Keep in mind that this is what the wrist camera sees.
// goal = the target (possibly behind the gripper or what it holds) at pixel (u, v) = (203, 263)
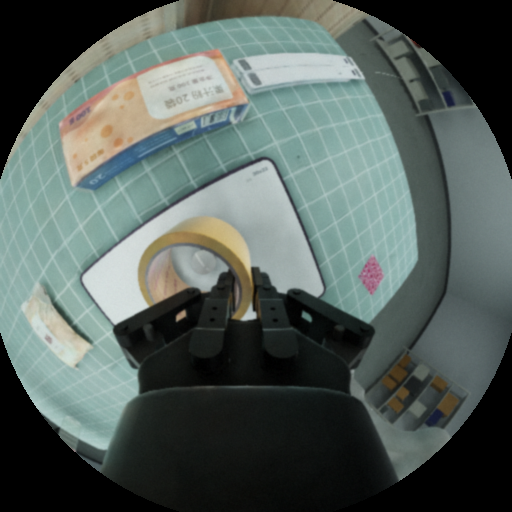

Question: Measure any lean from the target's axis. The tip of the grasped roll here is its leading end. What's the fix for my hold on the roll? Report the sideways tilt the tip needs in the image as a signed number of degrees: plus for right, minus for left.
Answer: -15°
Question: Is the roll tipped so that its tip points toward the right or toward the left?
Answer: Its tip points toward the right.
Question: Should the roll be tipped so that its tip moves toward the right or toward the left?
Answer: Its tip should move toward the left.
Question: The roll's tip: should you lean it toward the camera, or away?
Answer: away
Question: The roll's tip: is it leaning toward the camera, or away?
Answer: toward
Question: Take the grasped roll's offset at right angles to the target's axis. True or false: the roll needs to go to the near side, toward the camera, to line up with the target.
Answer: False
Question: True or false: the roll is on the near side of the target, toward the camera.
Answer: True
